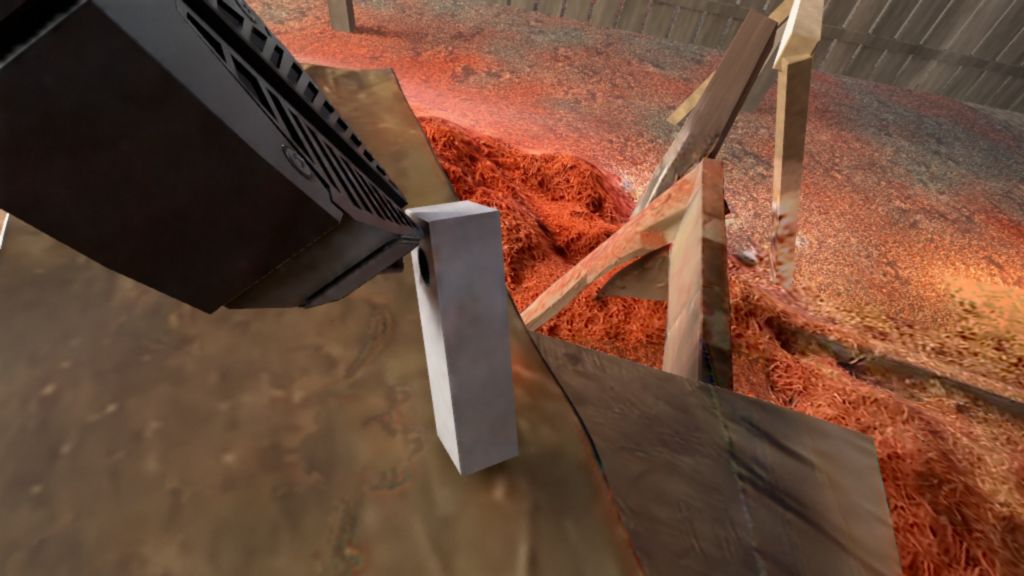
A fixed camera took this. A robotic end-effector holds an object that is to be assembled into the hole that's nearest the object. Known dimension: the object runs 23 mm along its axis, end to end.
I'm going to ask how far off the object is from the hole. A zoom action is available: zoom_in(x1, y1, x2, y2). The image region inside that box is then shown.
zoom_in(350, 220, 450, 320)
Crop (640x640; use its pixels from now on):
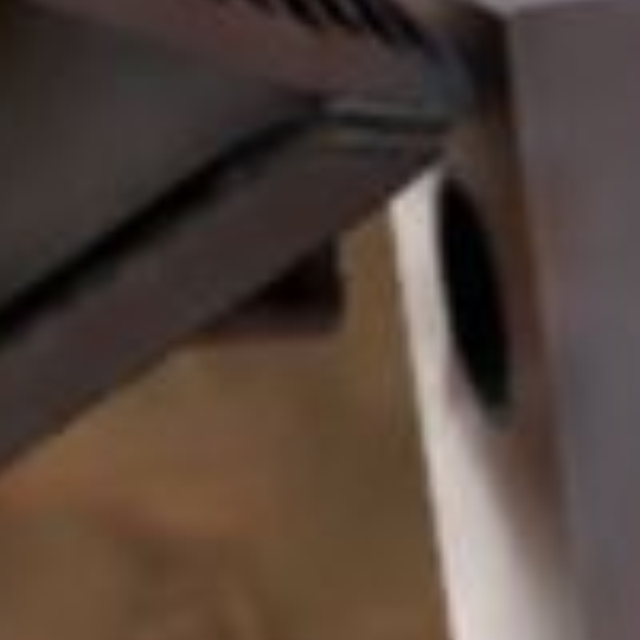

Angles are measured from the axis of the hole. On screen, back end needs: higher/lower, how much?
Lower, 5.4°

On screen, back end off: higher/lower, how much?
Higher, 5.4°

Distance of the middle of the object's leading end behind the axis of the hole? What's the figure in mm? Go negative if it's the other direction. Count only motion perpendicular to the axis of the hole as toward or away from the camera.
+8.1

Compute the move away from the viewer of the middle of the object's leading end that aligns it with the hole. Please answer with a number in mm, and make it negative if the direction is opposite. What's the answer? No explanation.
-8.1

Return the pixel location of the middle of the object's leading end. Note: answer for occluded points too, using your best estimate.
[329, 275]

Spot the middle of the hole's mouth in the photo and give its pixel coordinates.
[471, 296]

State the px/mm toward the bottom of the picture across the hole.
24.2

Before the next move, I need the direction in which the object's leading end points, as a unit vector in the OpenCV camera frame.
[0.86, -0.11, 0.50]

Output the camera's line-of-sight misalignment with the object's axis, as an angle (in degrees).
72.9 degrees

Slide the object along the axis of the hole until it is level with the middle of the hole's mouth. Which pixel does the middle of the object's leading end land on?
[418, 258]

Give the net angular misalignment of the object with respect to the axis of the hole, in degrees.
7.9 degrees
